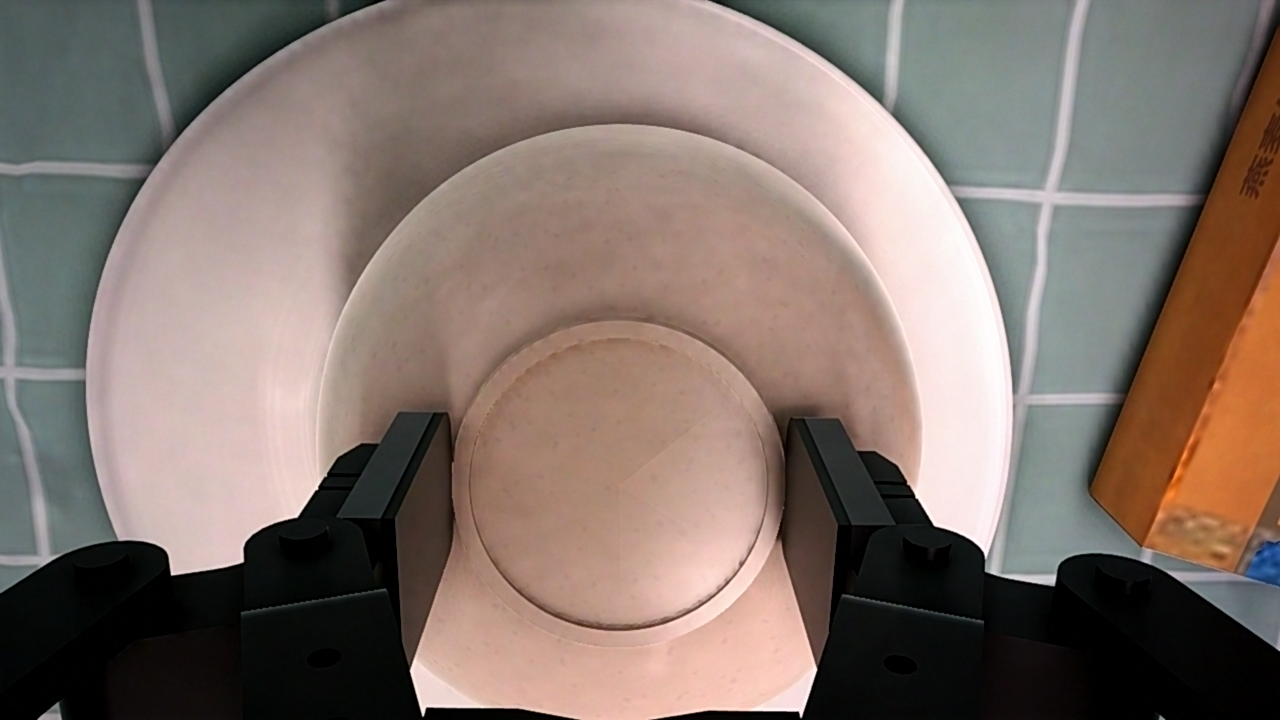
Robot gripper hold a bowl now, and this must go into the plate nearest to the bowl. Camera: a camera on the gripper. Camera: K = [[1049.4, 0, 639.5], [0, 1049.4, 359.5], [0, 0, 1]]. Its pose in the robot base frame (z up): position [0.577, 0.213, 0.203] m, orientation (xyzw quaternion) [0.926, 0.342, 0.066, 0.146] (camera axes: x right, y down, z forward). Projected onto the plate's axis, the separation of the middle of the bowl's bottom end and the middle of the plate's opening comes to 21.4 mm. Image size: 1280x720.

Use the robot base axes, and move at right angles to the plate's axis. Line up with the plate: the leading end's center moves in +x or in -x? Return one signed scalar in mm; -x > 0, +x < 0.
-1
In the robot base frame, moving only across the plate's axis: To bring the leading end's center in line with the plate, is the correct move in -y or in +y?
-y
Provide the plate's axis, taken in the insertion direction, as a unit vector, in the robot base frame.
[0.00, 0.00, -1.00]
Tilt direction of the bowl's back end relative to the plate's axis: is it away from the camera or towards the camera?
Towards
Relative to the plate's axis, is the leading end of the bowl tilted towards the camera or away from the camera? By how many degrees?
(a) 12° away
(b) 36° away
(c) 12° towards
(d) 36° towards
a
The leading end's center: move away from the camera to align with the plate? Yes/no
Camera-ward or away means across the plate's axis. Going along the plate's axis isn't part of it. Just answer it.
Yes
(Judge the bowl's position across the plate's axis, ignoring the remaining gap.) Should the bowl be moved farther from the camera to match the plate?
Yes
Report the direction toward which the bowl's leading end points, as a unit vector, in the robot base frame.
[0.14, -0.15, -0.98]
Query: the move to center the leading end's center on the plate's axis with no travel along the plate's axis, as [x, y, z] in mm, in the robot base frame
[0.5, -21.9, 0.0]
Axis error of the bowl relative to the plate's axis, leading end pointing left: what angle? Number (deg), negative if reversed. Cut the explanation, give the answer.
-1
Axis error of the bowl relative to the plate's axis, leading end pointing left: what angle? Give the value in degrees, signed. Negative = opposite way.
-1
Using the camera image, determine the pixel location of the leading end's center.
(621, 421)
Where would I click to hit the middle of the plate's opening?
(559, 456)
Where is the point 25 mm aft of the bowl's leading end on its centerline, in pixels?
(620, 445)
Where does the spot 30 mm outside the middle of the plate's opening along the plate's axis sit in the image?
(551, 517)
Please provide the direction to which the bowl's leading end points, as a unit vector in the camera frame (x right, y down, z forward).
[-0.01, -0.11, 0.99]
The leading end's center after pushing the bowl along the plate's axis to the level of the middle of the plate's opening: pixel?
(620, 385)
